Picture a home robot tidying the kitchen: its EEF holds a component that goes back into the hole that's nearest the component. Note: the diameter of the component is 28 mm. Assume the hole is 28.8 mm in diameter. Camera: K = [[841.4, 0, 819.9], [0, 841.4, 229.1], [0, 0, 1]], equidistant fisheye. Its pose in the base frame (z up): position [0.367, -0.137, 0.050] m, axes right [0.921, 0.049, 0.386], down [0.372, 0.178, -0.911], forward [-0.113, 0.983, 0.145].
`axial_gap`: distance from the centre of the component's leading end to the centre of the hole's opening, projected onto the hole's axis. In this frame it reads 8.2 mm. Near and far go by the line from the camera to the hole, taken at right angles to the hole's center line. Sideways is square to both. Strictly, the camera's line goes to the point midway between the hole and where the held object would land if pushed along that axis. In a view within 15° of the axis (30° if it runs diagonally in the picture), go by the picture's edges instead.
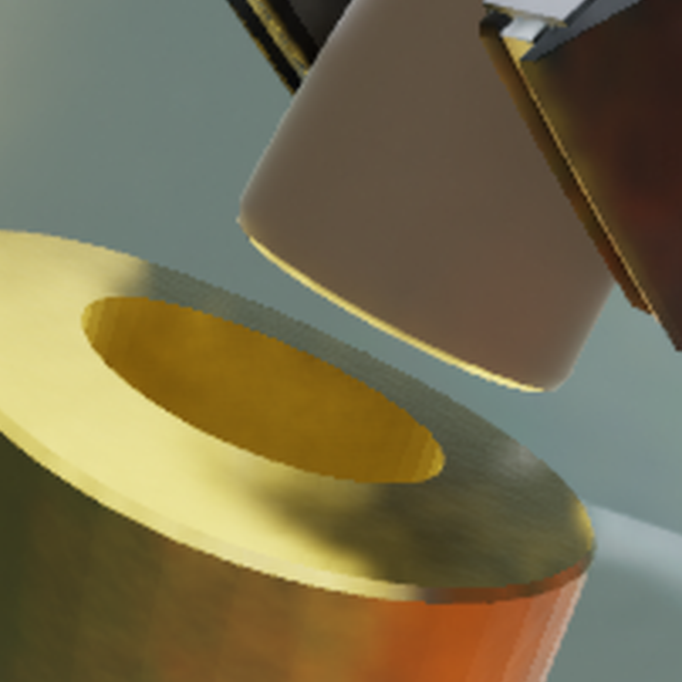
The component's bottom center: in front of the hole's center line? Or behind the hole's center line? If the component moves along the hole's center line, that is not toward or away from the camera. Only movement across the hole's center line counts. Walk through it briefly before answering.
Bottom at (392,313), hole at (264,383)
Gap along the axis ≈ 8.2 mm
Pushed straight in, it lands at (354,414)
Its miss has a component of 7.2 px away from the viewer
Scale that way ≈ 3.68 px/mm
Offset = 7.2 / 3.68 = 2.0 mm
Final answer: behind

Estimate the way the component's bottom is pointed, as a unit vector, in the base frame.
[-0.03, -0.08, -1.00]

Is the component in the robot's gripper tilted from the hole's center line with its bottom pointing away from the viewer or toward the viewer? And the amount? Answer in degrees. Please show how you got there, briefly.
If it were straight, the component would be seen about 81° from end-on
It's seen about 85° from end-on
Its rear end leans 85 - 81 = 4° away from the viewer, so its bottom points toward the viewer
Final answer: toward, 4°

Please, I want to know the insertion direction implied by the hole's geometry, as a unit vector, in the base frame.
[0.00, 0.00, -1.00]

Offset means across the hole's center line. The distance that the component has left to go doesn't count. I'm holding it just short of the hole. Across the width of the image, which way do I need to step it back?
To the left.

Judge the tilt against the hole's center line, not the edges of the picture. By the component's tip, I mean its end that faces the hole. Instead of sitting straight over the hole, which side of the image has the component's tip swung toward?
Left

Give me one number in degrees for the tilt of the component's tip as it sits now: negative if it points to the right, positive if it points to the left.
+4°

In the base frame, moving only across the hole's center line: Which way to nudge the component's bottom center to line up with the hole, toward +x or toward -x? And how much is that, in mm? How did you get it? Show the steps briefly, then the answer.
Move to the right ≈ -7.2 mm, along [0.83, 0.56, 0.00]
Move away from the viewer ≈ -2.0 mm, along [-0.56, 0.83, 0.00]
x: -7.2 × 0.83 + -2.0 × -0.56 = -4.9 mm
Final answer: -x, 4.9 mm

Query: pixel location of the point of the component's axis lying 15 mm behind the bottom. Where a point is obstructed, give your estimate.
(485,135)

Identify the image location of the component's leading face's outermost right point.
(552,393)

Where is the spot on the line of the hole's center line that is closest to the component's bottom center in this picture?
(302,277)
